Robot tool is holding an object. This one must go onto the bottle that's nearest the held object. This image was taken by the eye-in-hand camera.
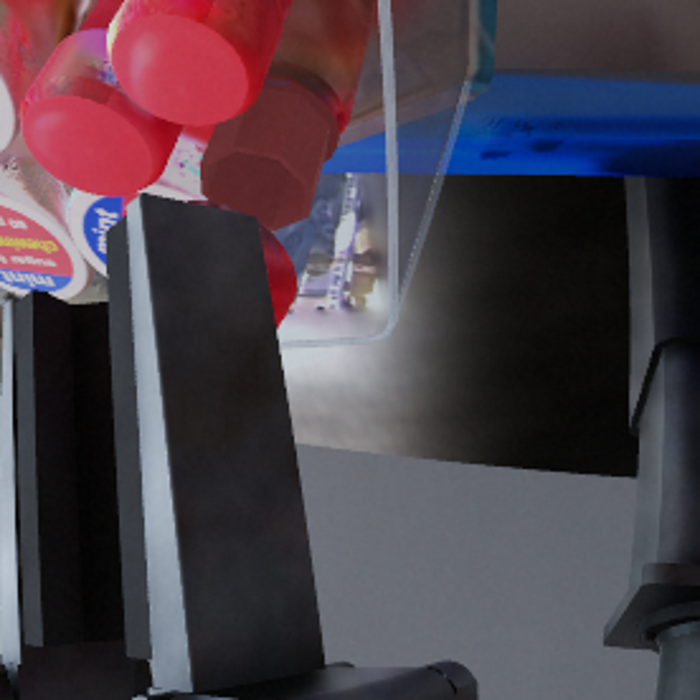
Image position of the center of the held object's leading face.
(224, 263)
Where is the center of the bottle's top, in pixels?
(255, 190)
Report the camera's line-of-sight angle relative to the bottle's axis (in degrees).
50
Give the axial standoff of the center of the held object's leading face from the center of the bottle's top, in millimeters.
17
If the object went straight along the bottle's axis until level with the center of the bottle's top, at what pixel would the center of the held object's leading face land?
(248, 195)
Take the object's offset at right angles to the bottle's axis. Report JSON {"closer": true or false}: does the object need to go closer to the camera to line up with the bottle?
{"closer": true}
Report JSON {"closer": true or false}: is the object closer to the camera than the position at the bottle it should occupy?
{"closer": false}
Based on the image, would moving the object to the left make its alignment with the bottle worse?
Yes
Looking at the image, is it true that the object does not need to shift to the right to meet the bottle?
No
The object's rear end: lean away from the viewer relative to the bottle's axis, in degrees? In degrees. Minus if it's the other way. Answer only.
-7
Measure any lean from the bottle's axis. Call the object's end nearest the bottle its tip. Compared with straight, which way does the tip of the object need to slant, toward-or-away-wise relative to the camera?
Toward the camera
